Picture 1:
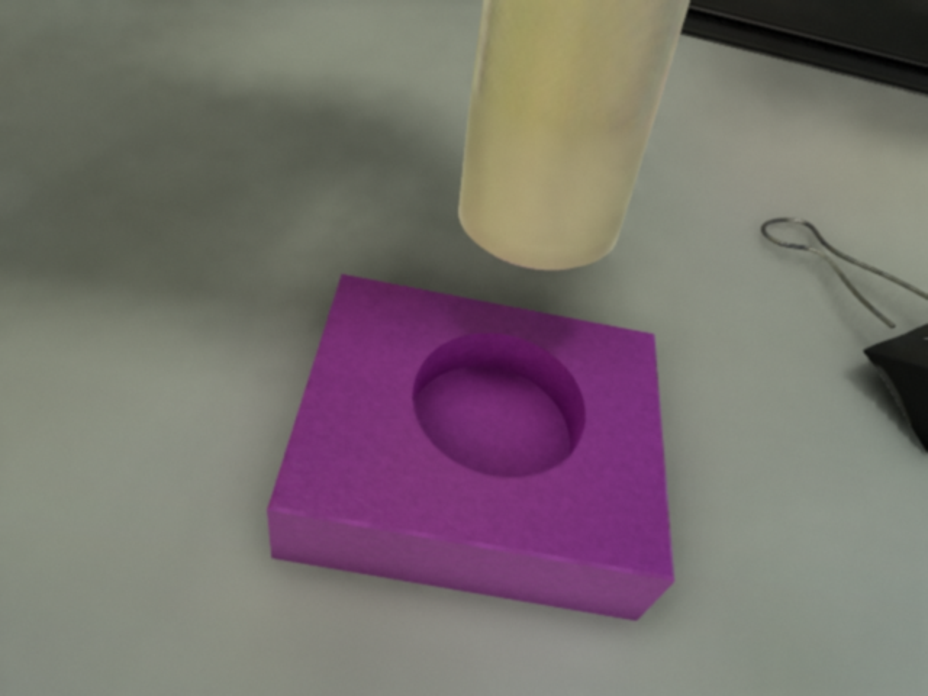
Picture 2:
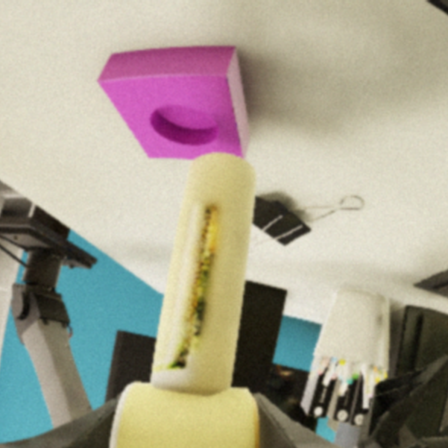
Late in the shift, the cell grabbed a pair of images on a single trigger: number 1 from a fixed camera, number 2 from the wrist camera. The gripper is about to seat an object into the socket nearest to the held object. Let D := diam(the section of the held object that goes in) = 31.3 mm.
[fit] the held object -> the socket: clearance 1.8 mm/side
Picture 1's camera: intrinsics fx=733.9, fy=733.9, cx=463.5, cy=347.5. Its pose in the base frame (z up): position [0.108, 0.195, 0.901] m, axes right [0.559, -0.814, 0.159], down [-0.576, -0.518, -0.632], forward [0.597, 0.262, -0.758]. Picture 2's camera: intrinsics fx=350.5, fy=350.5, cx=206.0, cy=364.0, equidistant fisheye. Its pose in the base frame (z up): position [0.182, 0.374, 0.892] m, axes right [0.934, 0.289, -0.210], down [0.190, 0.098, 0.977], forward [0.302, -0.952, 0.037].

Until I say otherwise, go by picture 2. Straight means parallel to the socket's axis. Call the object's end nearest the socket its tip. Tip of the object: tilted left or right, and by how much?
Left by 6°

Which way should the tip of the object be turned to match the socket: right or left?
Right

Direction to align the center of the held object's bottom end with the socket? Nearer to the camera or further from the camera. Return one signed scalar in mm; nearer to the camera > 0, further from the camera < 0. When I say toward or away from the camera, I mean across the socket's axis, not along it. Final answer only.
-7.6

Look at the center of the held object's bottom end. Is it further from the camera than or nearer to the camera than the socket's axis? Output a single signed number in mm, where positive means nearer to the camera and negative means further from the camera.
7.6

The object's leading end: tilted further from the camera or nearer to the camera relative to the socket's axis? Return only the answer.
further

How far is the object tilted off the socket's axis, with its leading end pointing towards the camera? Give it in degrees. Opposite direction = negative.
-6

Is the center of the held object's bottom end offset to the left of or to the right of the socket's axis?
right

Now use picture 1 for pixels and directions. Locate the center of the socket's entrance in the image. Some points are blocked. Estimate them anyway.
(500, 399)

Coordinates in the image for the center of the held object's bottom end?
(536, 230)

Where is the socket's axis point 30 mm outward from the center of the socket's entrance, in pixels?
(535, 296)

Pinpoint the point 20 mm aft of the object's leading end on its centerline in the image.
(555, 135)

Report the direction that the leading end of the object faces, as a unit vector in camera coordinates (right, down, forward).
[-0.11, 0.73, 0.67]

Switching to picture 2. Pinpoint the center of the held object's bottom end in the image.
(221, 169)

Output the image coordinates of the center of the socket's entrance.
(184, 126)

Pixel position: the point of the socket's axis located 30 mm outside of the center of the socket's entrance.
(169, 175)

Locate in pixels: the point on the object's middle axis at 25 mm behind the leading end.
(217, 215)

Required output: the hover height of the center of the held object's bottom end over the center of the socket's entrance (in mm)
24.1

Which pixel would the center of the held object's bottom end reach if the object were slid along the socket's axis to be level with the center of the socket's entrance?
(231, 129)

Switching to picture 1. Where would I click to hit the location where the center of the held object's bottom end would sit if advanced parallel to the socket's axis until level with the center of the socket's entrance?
(510, 313)

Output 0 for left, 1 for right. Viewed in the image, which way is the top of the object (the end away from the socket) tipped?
0

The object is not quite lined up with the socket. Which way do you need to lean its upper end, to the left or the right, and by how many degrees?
To the right, 5°
